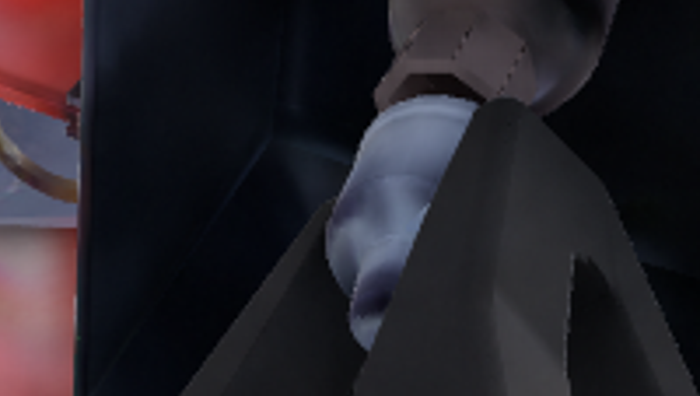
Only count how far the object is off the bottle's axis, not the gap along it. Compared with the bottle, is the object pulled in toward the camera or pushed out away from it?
Pushed out
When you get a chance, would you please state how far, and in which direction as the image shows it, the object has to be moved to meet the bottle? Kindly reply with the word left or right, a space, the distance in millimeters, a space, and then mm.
left 3.5 mm
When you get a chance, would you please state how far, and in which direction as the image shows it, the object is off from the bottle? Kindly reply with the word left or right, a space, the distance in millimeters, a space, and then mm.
right 3.5 mm
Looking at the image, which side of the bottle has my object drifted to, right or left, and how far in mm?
Right, 3.5 mm
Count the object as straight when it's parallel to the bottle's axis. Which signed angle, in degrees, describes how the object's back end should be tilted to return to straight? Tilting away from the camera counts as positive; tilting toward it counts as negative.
+4.9°
